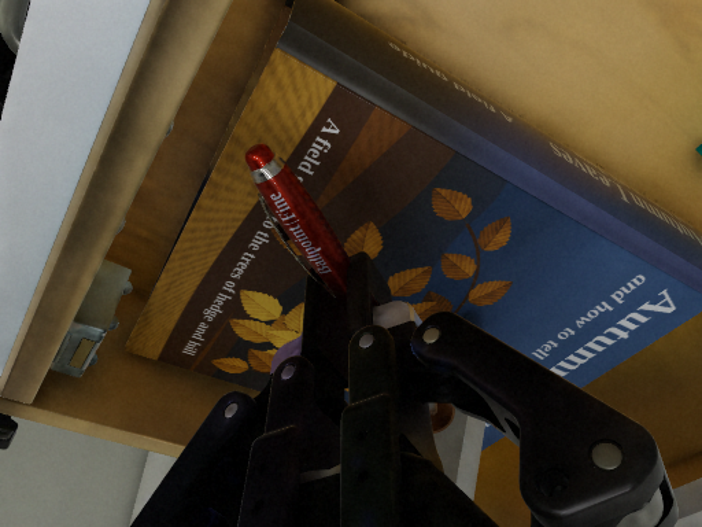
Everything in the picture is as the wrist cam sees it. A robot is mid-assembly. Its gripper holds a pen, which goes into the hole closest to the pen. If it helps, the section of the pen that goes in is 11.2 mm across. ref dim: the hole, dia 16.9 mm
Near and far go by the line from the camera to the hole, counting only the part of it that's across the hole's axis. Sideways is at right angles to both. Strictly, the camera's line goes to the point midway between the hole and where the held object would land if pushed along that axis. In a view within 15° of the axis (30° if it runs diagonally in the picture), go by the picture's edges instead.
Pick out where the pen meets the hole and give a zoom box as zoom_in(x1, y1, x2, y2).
zoom_in(340, 340, 480, 480)
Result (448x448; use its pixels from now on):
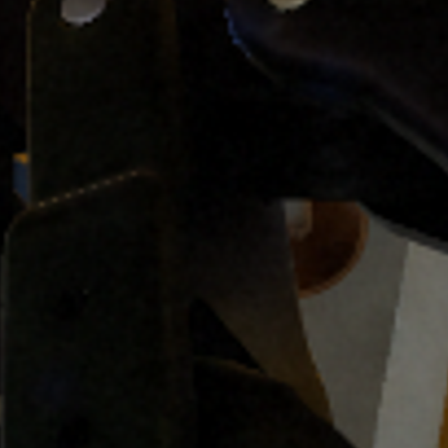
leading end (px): (299, 227)
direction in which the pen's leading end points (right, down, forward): [0.46, 0.70, 0.54]
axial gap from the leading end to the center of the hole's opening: 3.5 mm
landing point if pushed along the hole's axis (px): (307, 240)
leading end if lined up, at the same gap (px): (290, 218)
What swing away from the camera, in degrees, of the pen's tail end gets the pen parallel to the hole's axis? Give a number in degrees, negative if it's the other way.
-6
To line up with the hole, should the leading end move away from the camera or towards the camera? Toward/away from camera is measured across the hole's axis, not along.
away
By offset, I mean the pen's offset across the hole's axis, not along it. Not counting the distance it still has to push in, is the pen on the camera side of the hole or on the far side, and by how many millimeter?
On the camera side, 1.8 mm.
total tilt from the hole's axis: 6 deg
